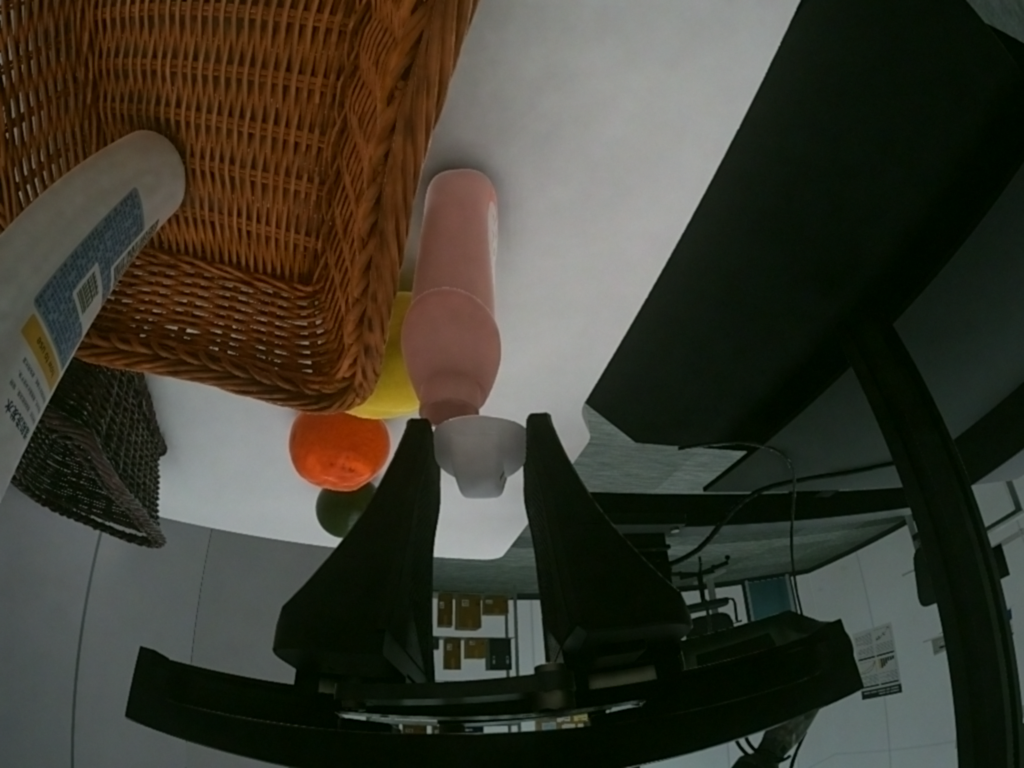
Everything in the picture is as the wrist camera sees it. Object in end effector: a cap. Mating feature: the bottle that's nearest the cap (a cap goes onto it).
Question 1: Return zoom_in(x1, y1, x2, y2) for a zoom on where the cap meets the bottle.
zoom_in(330, 340, 540, 550)
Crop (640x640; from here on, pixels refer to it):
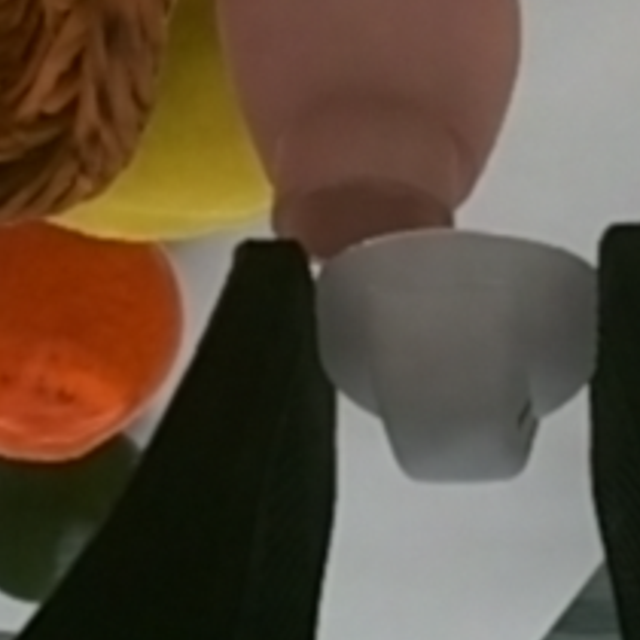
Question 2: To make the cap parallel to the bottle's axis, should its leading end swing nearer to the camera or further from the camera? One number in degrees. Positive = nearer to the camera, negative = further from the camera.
-8.2
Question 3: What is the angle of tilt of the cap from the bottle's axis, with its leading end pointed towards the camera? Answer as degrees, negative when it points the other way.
8.2
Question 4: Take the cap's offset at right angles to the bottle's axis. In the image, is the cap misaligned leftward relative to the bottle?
No
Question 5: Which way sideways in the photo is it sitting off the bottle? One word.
right
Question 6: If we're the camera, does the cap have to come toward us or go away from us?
away from us
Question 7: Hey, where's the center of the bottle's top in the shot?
(363, 227)
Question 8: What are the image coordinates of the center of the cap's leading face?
(459, 283)
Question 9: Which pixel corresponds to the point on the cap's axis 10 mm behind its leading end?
(458, 381)
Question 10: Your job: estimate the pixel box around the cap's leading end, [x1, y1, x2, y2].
[314, 224, 604, 333]
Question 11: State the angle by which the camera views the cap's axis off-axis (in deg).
68.1
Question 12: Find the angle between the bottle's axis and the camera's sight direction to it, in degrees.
57.7
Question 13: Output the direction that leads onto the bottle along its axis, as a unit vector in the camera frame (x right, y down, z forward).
[-0.03, -0.81, 0.59]
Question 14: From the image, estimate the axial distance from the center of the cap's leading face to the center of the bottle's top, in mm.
8.1
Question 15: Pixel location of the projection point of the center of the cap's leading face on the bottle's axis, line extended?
(359, 296)
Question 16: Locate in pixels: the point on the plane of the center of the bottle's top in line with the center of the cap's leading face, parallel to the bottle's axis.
(460, 214)
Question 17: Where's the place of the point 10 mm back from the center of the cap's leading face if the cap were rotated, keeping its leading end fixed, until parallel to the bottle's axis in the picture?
(459, 376)
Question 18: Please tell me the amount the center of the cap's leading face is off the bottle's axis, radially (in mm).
10.3
